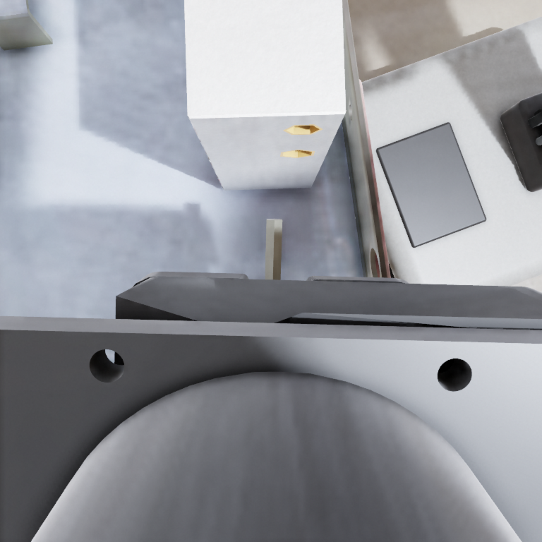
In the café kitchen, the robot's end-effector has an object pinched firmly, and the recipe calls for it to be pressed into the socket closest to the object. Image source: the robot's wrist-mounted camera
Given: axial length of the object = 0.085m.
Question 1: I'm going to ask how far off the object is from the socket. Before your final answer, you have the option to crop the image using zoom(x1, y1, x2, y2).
zoom(170, 100, 380, 310)
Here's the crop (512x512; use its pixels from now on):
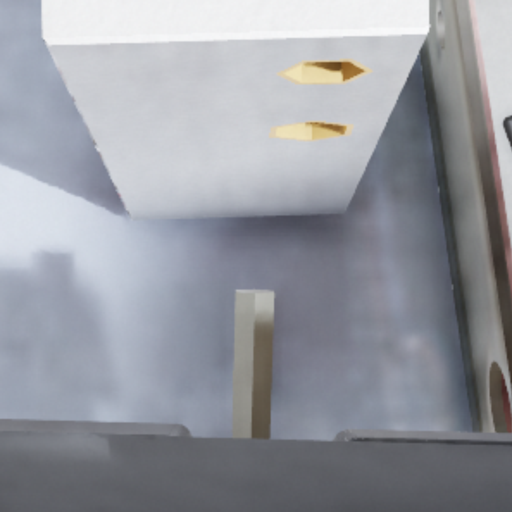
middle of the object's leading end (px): (255, 291)
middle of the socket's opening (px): (311, 131)
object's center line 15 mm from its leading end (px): (249, 412)
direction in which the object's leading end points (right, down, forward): [0.04, -0.98, -0.19]
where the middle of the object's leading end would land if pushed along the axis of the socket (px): (250, 136)
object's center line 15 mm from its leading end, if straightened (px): (258, 414)
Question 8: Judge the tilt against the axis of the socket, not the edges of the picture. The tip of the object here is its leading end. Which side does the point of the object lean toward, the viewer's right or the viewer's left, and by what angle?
The viewer's right, 5°
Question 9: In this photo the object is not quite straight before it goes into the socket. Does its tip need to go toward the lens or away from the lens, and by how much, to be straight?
Away from the lens, 12°
